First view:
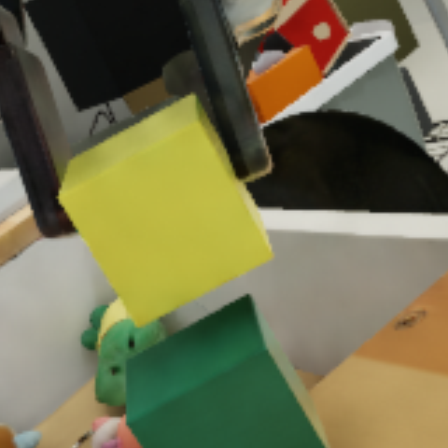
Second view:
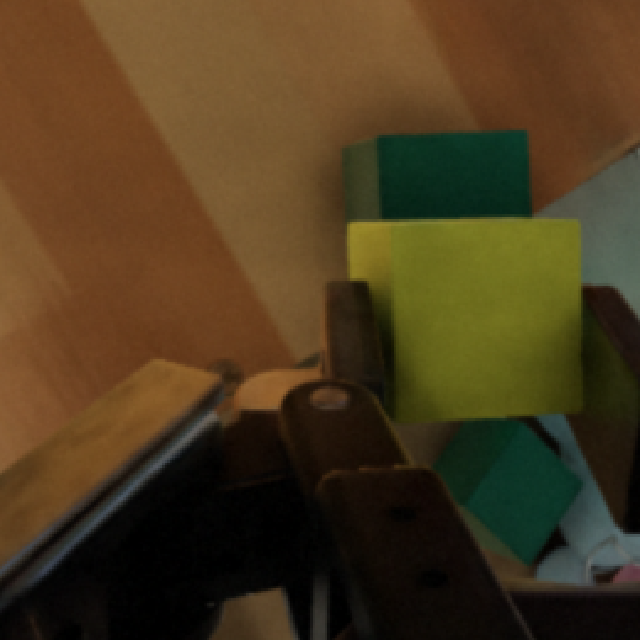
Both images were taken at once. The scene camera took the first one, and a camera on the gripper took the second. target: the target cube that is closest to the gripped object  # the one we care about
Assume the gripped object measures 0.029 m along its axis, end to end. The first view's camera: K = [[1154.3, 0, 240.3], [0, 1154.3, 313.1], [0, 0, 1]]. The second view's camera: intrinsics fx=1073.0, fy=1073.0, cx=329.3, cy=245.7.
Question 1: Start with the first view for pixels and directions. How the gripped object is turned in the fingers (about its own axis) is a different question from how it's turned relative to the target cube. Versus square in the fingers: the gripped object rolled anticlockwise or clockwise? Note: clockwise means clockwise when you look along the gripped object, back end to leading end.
anticlockwise
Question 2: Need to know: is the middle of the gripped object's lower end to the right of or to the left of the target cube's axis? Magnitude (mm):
right, 10.5 mm
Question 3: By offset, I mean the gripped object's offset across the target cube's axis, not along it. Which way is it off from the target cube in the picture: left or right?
Right
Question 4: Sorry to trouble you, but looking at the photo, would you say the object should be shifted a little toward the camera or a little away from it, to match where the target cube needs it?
toward
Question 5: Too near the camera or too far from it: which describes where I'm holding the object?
Too far from it.
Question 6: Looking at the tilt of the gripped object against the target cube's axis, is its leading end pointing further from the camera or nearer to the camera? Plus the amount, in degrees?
nearer, 1°
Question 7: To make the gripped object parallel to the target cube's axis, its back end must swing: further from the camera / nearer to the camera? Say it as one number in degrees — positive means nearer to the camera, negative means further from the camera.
1
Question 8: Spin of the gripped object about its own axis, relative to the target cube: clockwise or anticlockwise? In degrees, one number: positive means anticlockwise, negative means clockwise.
-1
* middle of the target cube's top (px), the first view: (190, 353)
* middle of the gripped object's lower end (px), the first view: (202, 270)
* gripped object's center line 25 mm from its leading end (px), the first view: (140, 161)
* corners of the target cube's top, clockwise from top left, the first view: (123, 359), (249, 290), (266, 346), (123, 424)
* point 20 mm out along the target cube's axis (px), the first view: (136, 267)
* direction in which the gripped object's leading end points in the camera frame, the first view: [0.46, 0.82, 0.34]
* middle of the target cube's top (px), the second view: (458, 212)
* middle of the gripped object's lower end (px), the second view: (431, 302)
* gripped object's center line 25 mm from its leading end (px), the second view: (479, 318)
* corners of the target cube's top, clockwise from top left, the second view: (376, 134), (529, 128), (537, 287), (384, 298)
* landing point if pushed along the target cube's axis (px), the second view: (416, 299)
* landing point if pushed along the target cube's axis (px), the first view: (223, 304)
